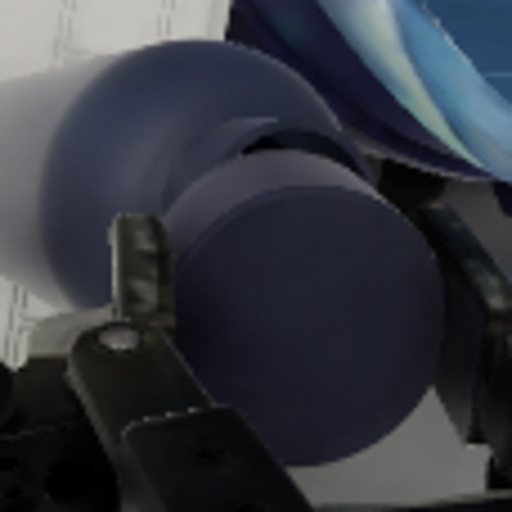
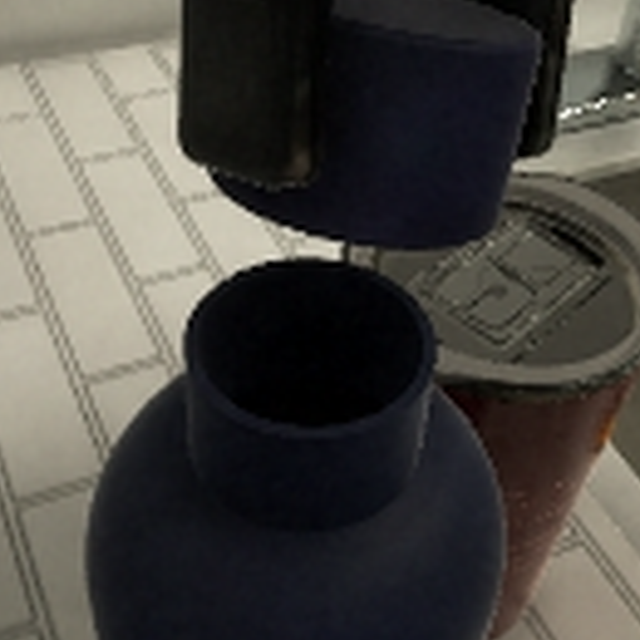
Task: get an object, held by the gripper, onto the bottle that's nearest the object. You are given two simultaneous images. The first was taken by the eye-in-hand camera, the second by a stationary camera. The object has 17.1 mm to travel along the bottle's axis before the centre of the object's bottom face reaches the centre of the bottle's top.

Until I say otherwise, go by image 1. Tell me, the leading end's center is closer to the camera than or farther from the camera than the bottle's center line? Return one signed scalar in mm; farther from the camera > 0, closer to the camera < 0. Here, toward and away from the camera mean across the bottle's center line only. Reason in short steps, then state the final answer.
Image 1: leading end at [275, 277], bottle at [295, 219]
Image 2: leading end at [354, 191], bottle at [312, 339]
Let g be the gap along the axis, d the offset away from image 1's camera, and s the offset downward in image 1
s ≈ 10.4 mm
In image 1 it looks -1.6 mm out along the axis: 0.45 g + 0.89 d - 0.05 s = -1.6
In image 2 it looks 21.6 mm out along the axis: 0.7 g - 0.28 d + 0.65 s = 21.6
Solving: g = 17.2 mm, d = -9.9 mm
So: -9.9

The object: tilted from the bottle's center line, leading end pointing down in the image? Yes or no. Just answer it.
no

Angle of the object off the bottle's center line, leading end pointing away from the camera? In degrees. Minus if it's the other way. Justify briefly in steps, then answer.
Leading end at [275, 277]
20 mm back along its center line: [298, 317]
If it were straight, that would be at [333, 293]
The difference has a component of 25.8 px closer to the camera
At about 5.95 px/mm, that's 25.8 / 5.95 = 4.3 mm
Its back end leans asin(4.3 / 20) = 12° that way, so its leading end points farther from the camera
So: +12

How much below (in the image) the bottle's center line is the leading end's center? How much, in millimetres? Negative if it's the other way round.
+10.4
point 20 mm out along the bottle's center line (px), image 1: [348, 227]
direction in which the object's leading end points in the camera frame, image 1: [-0.02, -0.19, 0.98]
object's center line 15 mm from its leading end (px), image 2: [373, 90]
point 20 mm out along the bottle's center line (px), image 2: [318, 232]
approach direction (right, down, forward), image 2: [-0.11, 0.75, 0.65]
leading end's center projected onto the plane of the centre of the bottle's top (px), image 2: [347, 279]
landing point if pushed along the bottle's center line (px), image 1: [234, 265]

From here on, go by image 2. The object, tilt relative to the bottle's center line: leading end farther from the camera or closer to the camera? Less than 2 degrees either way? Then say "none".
closer
